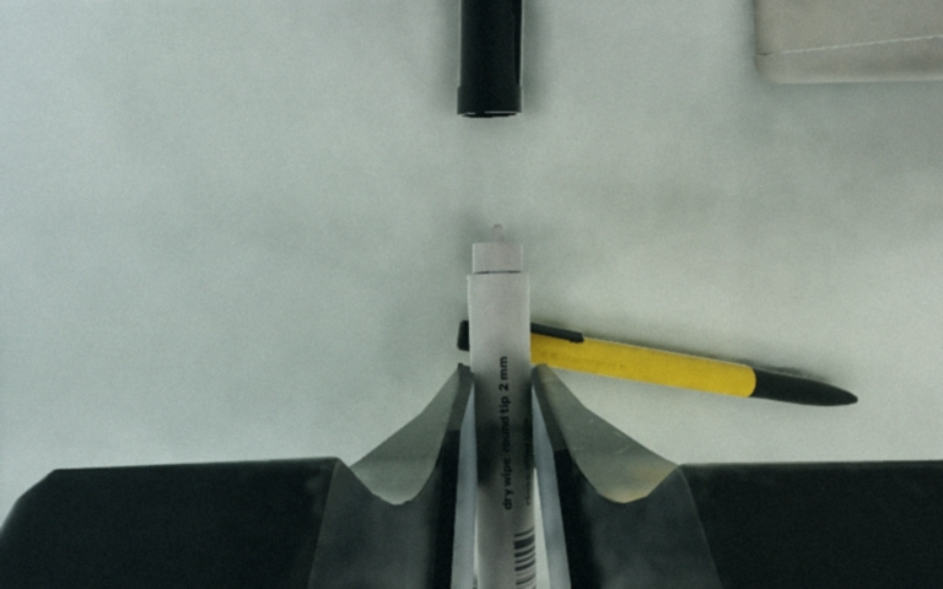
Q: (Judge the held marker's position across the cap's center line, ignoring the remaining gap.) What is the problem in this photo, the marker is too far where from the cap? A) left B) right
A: B

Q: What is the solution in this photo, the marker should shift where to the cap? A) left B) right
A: A

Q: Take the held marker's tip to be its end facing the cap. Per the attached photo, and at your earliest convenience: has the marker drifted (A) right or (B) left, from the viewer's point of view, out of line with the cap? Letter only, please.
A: A

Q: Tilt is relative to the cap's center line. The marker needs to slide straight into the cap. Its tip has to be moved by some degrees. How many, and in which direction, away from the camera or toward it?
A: 14 degrees, toward the camera.

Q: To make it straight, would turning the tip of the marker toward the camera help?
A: Yes
